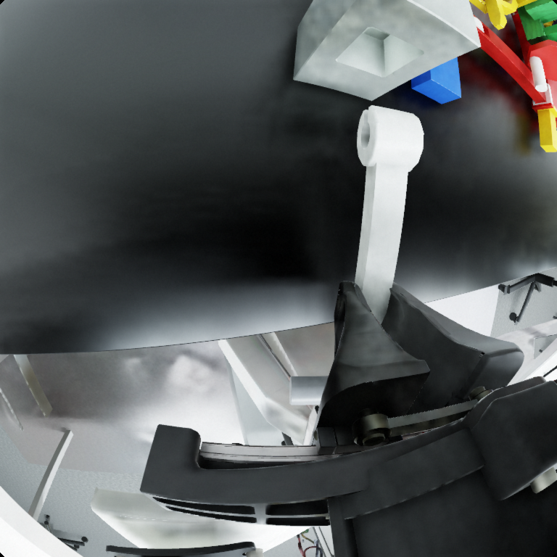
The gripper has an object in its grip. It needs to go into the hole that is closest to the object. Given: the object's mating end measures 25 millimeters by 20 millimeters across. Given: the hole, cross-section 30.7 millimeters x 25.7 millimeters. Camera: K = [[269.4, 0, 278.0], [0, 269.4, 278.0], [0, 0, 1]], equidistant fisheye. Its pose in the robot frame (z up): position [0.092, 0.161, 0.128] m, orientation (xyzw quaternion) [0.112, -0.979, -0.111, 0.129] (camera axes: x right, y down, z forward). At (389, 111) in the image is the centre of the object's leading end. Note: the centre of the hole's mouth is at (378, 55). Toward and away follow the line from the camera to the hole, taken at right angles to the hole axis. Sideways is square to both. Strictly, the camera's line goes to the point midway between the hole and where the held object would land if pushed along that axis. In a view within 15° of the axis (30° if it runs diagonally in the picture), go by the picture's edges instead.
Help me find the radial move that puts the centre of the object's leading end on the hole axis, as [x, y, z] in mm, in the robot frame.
[7.4, 1.3, 3.5]
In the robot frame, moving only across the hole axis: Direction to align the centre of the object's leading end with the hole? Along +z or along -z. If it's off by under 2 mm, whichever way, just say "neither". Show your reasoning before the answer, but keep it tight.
Move right ≈ -4.2 mm, along [-0.82, -0.14, 0.56]
Move to the far side ≈ -7.1 mm, along [-0.55, -0.10, -0.83]
z: -4.2 × 0.56 + -7.1 × -0.83 = 3.5 mm
Final answer: +z
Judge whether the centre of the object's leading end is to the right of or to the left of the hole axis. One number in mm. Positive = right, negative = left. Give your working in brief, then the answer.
Leading end at (389, 111), hole at (378, 55)
Gap along the axis ≈ 24.0 mm
Pushed straight in, it lands at (388, 64)
Its miss has a component of 10.0 px right
Scale that way ≈ 2.37 px/mm
Offset = 10.0 / 2.37 = 4.2 mm
Final answer: 4.2
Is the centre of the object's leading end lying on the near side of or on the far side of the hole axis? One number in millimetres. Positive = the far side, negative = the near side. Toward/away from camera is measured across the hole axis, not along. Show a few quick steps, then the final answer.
Leading end at (389, 111), hole at (378, 55)
Gap along the axis ≈ 24.0 mm
Pushed straight in, it lands at (388, 64)
Its miss has a component of 8.7 px to the far side
Scale that way ≈ 1.23 px/mm
Offset = 8.7 / 1.23 = 7.1 mm
Final answer: 7.1
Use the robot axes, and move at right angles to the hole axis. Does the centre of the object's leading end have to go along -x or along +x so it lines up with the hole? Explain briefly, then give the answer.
Move right ≈ -4.2 mm, along [-0.82, -0.14, 0.56]
Move to the far side ≈ -7.1 mm, along [-0.55, -0.10, -0.83]
x: -4.2 × -0.82 + -7.1 × -0.55 = 7.3 mm
Final answer: +x
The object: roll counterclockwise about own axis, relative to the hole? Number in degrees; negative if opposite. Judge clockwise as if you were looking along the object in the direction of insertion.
13
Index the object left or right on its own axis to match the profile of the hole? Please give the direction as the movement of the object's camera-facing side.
right
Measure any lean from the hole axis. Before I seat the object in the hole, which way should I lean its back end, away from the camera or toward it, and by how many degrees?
Toward the camera, by 9 degrees.
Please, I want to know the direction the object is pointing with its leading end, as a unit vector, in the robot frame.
[0.25, -0.96, 0.13]
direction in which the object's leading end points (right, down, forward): [0.03, -0.93, -0.38]
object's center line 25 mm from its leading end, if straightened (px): (387, 168)
